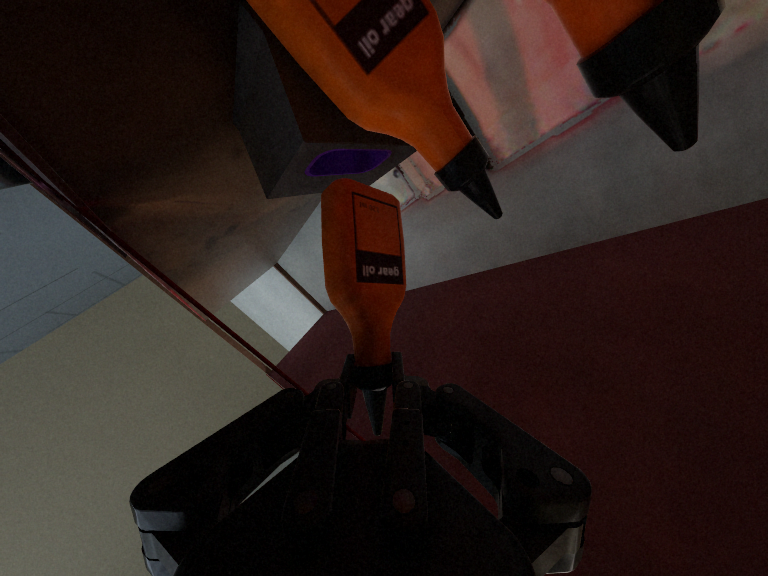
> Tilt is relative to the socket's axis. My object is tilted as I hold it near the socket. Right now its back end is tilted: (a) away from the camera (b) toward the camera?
b

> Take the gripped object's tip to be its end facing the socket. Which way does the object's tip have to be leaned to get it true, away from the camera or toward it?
Toward

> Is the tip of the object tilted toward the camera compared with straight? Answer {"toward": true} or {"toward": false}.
{"toward": false}

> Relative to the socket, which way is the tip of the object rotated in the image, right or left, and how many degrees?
Right, 14 degrees
